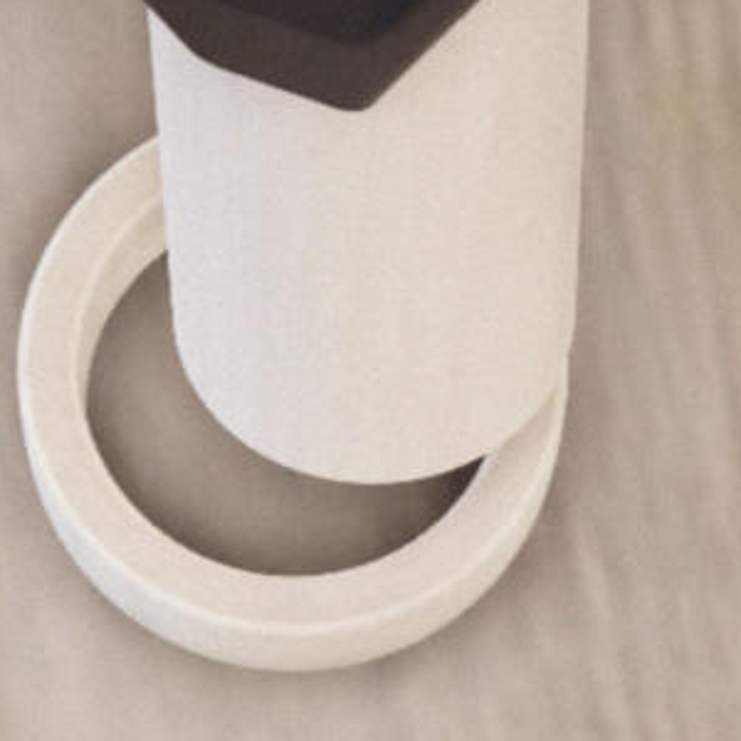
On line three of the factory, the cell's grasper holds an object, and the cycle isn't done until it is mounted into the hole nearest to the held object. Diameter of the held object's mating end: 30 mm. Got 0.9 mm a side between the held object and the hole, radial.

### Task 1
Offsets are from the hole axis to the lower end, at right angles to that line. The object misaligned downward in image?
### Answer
No

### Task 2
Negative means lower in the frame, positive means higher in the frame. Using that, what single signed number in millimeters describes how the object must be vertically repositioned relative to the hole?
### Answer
-2 mm

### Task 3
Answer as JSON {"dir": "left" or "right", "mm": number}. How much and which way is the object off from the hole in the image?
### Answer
{"dir": "right", "mm": 6}

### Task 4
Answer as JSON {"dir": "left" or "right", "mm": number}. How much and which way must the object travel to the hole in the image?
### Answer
{"dir": "left", "mm": 6}

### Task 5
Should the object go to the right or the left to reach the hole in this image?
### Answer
The left

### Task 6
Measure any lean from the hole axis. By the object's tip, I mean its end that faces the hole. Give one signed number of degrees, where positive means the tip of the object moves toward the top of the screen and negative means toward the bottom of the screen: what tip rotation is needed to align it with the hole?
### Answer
16

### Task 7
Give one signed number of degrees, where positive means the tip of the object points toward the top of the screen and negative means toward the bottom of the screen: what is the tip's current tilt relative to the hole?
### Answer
-16

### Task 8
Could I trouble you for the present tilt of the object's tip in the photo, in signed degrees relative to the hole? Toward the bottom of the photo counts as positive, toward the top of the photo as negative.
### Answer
+16°
